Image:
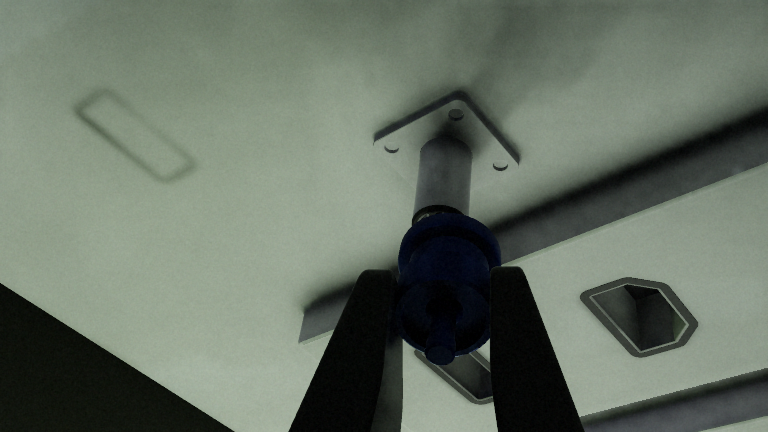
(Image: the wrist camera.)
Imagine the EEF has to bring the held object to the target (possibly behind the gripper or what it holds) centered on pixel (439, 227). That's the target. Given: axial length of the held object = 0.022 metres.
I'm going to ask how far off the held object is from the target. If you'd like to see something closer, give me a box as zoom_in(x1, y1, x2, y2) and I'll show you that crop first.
zoom_in(270, 92, 610, 432)
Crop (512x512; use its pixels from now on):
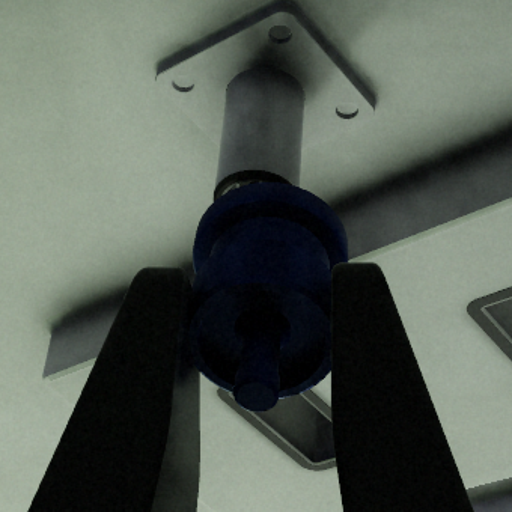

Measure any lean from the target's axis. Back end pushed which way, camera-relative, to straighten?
Away from the camera.

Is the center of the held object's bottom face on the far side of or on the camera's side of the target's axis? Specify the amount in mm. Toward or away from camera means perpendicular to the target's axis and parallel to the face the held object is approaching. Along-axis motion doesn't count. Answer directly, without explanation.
0 mm
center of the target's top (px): [255, 203]
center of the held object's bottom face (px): [271, 244]
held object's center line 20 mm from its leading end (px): [257, 382]
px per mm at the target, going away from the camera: 6.9
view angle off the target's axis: 48°
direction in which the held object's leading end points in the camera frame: [0.12, -0.52, 0.85]
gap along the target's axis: 5 mm
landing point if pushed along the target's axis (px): [274, 204]
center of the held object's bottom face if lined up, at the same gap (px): [252, 244]
